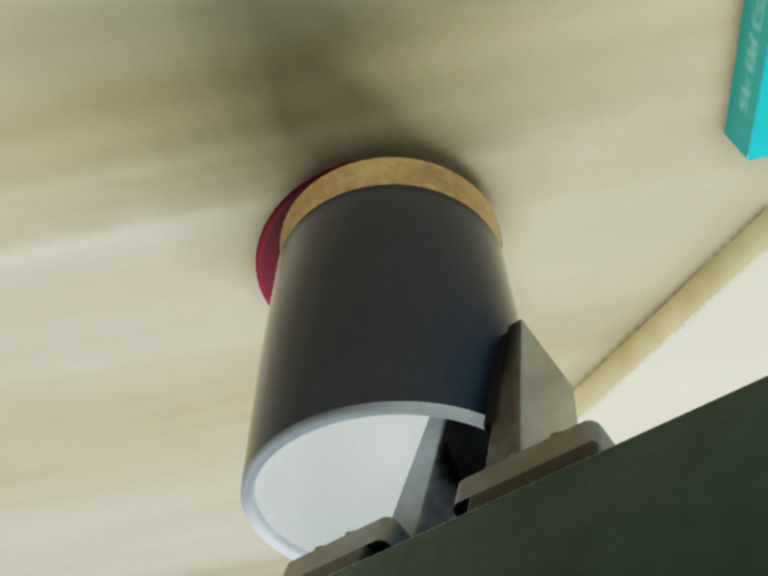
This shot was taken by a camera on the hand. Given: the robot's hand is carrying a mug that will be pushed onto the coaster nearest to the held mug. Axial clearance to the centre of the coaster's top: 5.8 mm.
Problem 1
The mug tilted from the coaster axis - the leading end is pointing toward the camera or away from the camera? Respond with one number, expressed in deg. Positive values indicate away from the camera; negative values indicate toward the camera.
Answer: 1
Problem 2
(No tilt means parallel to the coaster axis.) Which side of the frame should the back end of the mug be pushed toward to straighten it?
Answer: Right
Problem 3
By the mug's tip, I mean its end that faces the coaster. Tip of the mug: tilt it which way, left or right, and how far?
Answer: 6° to the left
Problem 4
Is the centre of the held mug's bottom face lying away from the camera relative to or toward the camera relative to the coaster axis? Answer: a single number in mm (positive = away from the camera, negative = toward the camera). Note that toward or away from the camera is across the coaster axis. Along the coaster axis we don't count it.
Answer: -11.7
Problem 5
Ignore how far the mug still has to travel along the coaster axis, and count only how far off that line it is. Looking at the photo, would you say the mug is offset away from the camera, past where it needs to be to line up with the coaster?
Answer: No
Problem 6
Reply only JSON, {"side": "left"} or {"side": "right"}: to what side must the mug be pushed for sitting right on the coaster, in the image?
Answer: {"side": "left"}
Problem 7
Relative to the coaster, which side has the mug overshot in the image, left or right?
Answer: Right
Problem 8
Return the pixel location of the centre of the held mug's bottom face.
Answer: (390, 250)
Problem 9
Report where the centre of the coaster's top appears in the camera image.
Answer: (380, 266)
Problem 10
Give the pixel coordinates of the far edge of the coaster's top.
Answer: (396, 350)
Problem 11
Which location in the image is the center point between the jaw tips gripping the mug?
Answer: (511, 375)
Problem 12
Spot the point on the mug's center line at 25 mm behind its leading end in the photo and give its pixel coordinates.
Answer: (391, 298)
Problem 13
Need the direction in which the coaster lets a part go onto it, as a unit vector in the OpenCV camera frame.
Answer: [-0.11, -0.67, 0.74]
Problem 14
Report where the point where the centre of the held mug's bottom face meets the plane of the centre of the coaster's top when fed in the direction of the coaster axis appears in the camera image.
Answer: (388, 240)
